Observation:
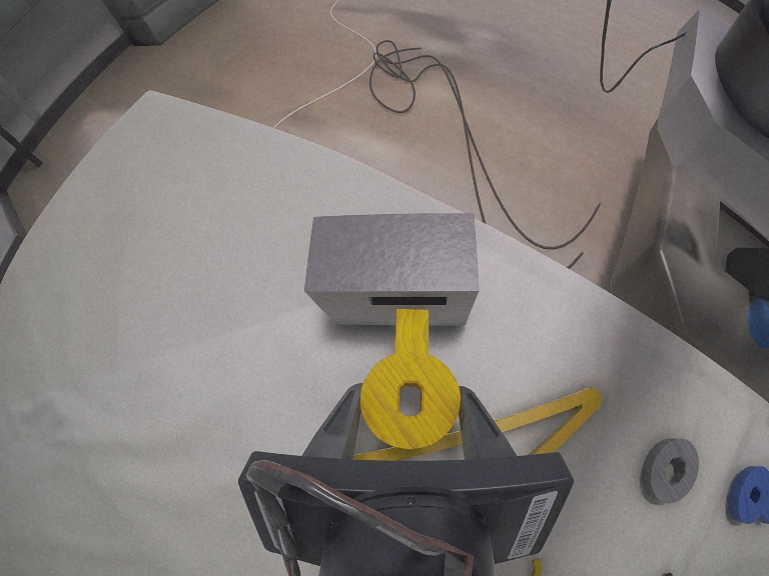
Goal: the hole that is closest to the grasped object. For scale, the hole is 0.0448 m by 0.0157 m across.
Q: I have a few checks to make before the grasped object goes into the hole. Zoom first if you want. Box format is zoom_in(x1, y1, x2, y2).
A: zoom_in(310, 230, 550, 470)
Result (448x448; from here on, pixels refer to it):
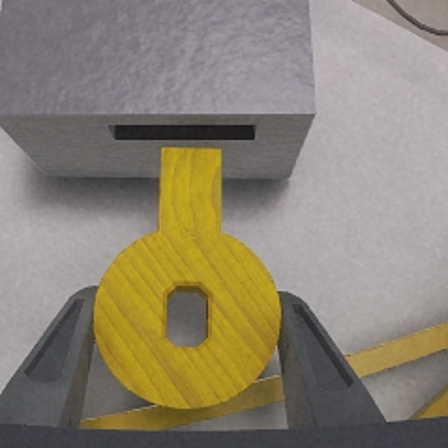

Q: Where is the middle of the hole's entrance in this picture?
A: (182, 132)

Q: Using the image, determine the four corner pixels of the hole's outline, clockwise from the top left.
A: (107, 124), (256, 124), (254, 139), (114, 139)

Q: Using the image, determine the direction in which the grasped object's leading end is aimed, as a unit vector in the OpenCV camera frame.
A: [0.05, -0.91, 0.42]

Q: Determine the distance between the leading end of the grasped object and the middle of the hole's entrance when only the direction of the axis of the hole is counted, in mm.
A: 7

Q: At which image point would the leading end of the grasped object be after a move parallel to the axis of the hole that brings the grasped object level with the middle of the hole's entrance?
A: (191, 133)

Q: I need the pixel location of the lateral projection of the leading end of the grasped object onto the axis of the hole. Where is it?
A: (182, 155)

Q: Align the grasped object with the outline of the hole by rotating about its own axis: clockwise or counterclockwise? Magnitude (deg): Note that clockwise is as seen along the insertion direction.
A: 3° counterclockwise

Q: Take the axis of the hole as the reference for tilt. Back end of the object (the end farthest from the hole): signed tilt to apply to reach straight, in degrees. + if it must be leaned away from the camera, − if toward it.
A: 5°

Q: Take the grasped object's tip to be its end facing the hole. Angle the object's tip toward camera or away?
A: toward
